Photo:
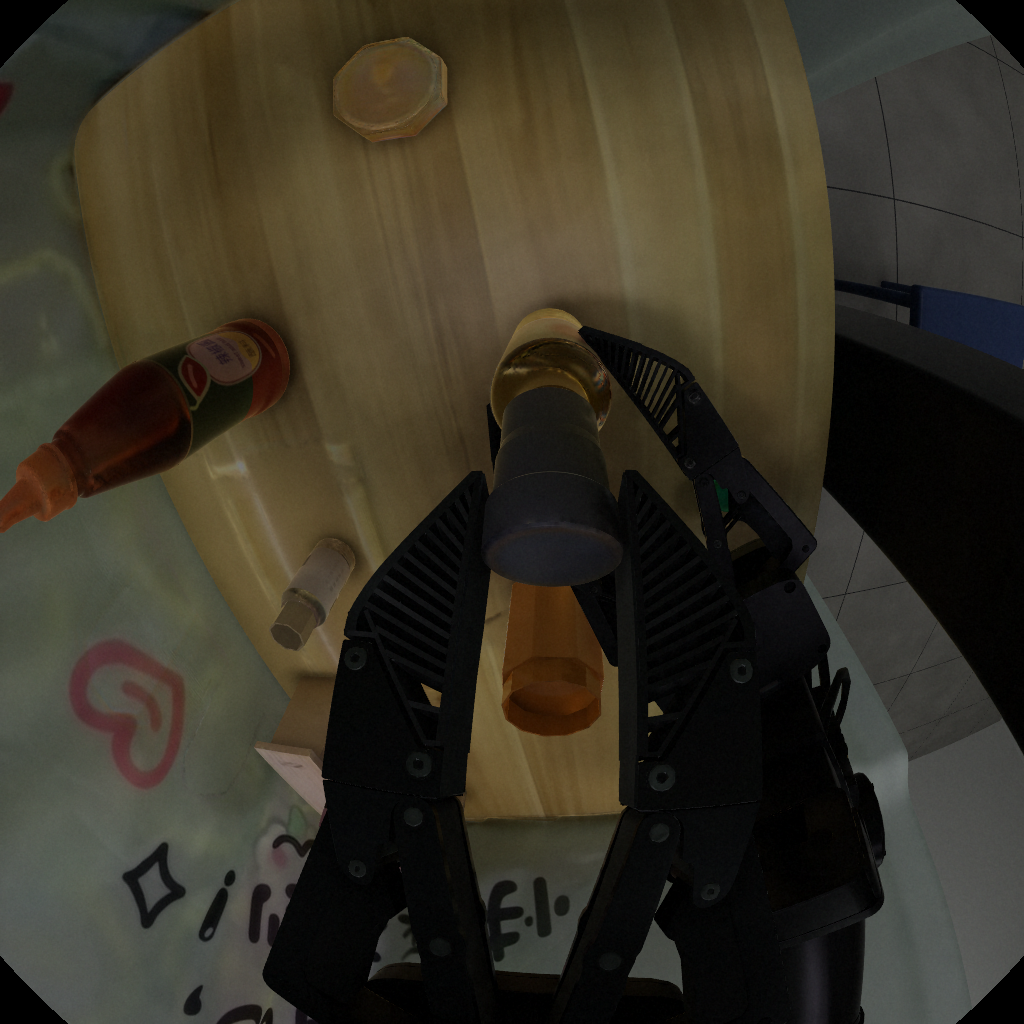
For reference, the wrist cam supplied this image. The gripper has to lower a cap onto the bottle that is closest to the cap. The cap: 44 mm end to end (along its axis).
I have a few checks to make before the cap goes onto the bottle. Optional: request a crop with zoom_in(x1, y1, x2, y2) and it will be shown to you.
zoom_in(340, 250, 700, 610)
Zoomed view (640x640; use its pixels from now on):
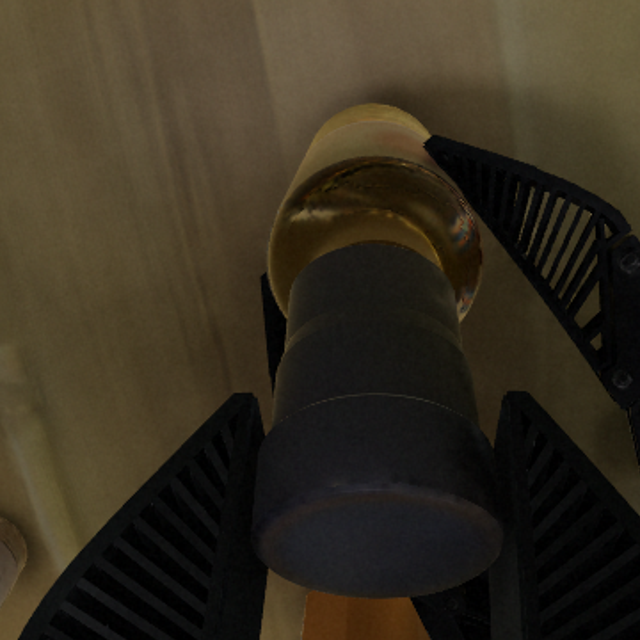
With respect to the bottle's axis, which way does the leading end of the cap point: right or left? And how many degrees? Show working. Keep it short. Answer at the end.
Leading end at [372, 302]
30 mm back along its center line: [373, 461]
If it were straight, that would be at [372, 380]
The difference has a component of 1.2 px right
At about 7.52 px/mm, that's 1.2 / 7.52 = 0.2 mm
Its tail end leans asin(0.2 / 30) = 0° that way
=> 0 degrees
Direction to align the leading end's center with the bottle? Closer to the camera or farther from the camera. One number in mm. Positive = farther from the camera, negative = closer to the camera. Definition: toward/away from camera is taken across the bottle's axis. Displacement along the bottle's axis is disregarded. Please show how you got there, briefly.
Leading end at [372, 302], bottle at [375, 307]
Gap along the axis ≈ 10.3 mm
Pushed straight on, it lands at [372, 283]
Its miss has a component of 24.8 px closer to the camera
Scale that way ≈ 5.46 px/mm
Offset = 24.8 / 5.46 = 4.5 mm
=> 4.5
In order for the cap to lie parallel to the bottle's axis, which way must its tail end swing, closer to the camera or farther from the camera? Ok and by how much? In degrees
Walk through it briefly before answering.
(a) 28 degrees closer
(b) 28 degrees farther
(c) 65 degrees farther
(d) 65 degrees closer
If it were straight, the cap would be seen about 19° from end-on
It's seen about 47° from end-on
Its tail end leans 47 - 19 = 28° farther from the camera, so its leading end points closer to the camera
=> a
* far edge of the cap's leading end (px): [372, 355]
